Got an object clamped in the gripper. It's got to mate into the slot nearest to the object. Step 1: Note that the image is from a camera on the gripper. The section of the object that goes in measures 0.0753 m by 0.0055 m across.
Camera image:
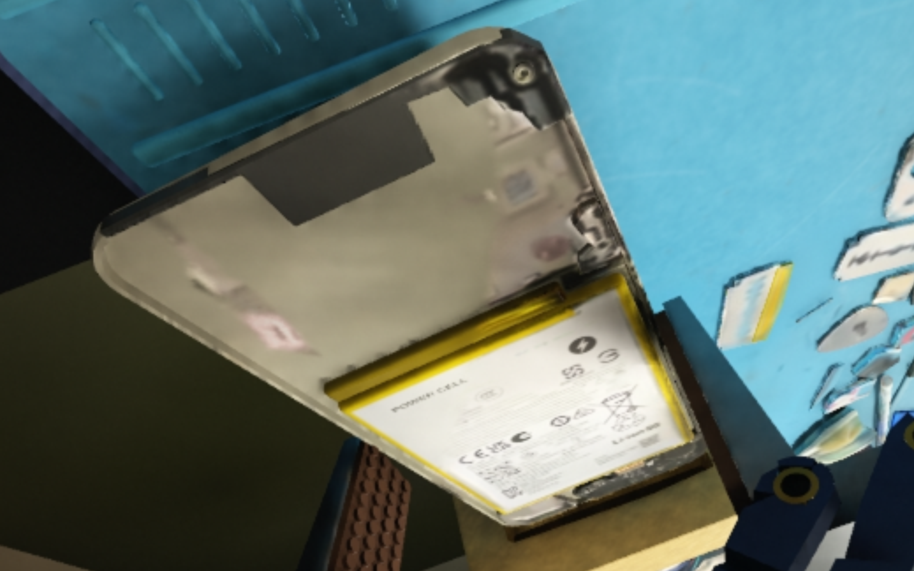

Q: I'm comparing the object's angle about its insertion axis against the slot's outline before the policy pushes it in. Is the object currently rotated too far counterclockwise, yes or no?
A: No.

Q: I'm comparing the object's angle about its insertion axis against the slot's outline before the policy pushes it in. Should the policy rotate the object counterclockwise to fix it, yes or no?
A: Yes.

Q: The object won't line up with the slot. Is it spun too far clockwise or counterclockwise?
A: It's spun 3° too far clockwise.

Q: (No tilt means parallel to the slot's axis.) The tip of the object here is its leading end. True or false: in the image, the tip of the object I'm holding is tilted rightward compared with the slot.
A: True

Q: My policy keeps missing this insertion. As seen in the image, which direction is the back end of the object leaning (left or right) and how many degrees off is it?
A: Left, 10 degrees

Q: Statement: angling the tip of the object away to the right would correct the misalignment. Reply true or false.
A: false
